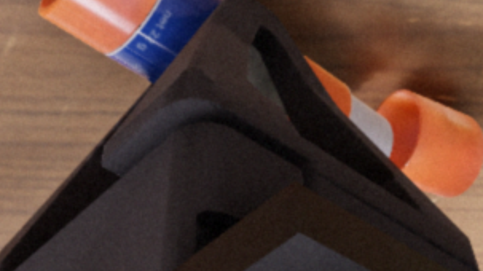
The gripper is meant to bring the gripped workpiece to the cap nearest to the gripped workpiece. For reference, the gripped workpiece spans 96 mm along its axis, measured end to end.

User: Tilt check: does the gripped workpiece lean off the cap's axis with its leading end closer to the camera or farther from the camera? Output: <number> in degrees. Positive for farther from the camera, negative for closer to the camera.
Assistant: 6.1
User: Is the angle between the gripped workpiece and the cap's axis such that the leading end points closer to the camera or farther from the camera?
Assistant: Farther
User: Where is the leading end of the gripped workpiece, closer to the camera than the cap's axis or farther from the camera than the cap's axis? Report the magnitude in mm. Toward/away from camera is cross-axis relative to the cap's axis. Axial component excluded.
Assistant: 4.7 mm closer
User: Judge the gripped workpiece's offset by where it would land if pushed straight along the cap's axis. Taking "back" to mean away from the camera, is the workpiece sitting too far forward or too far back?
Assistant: too far forward
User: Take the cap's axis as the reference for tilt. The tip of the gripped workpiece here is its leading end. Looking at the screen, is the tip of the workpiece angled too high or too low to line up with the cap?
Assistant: Too low
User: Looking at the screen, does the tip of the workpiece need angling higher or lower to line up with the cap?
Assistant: Higher
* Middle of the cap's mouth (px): x=392, y=132
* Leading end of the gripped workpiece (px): x=360, y=152
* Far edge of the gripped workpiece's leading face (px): x=337, y=142
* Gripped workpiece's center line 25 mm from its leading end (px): x=298, y=112
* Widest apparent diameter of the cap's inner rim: 85 px
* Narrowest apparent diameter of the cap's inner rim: 48 px
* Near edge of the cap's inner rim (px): x=416, y=140
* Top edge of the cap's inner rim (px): x=405, y=92
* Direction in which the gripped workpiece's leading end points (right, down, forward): [0.72, 0.54, 0.42]
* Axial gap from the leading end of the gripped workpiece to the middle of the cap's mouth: 11.2 mm
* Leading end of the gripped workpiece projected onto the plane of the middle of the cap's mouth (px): x=392, y=163
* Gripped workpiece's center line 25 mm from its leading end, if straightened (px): x=286, y=127
